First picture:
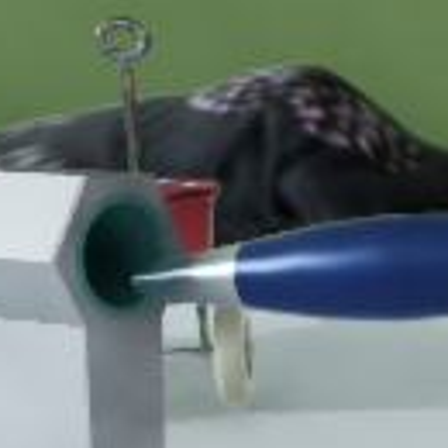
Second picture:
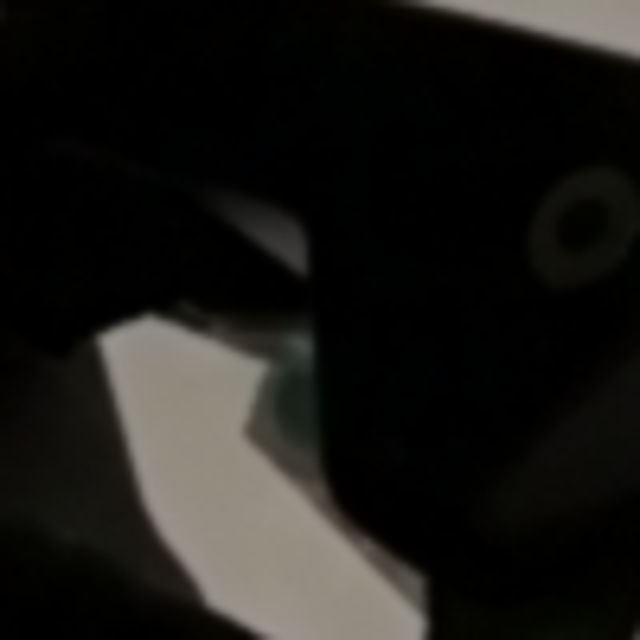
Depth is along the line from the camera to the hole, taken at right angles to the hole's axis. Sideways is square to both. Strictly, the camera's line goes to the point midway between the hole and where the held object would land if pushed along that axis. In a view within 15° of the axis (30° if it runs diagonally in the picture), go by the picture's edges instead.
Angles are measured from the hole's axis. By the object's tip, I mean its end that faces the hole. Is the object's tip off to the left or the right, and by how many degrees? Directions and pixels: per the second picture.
The right, 9.7°

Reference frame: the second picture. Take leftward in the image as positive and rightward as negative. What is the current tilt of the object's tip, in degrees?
-9.7°

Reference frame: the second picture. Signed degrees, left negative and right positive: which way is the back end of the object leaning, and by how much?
-9.7°

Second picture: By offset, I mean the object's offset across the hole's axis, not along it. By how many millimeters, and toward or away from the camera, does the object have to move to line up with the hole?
3.5 mm toward the camera.

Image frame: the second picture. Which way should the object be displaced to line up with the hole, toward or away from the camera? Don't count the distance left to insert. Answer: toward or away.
toward

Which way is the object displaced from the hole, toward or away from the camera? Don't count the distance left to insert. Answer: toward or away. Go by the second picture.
away
